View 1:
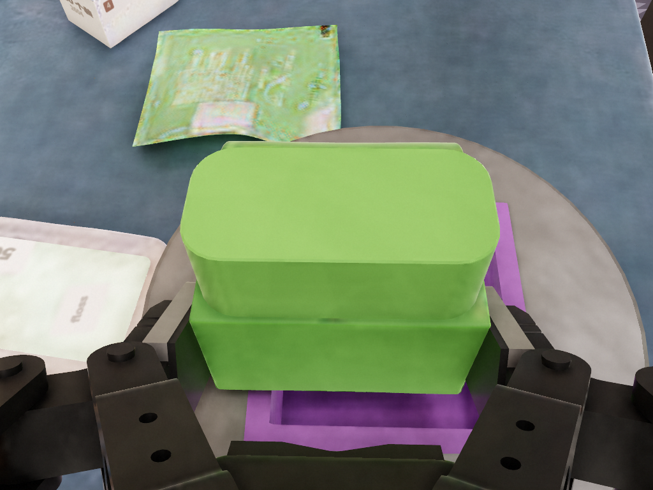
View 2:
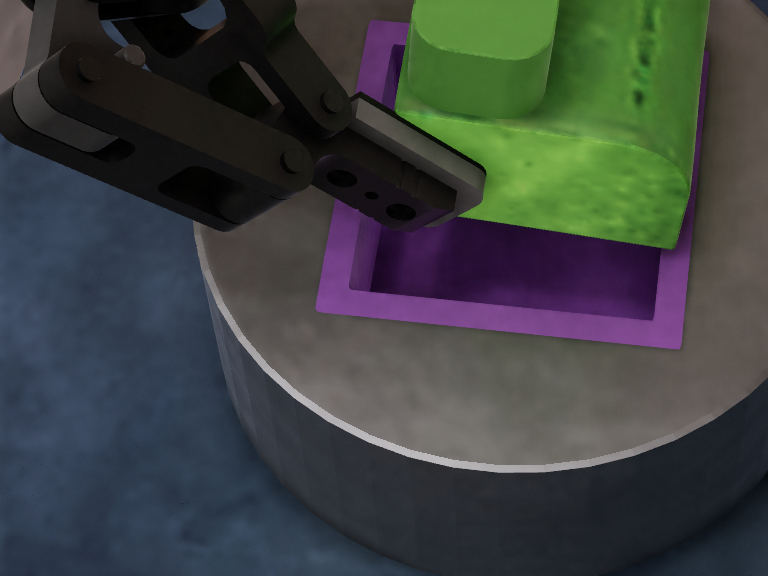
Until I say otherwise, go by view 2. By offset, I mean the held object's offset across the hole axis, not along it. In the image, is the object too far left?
No
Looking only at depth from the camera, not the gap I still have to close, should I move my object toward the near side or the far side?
Toward the near side.
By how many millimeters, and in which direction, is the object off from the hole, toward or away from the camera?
14.5 mm away from the camera
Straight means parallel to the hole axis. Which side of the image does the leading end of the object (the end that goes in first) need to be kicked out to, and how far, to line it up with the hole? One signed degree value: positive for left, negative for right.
-5°
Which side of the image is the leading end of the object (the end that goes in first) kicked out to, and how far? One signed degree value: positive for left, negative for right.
5°
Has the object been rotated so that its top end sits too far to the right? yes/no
yes
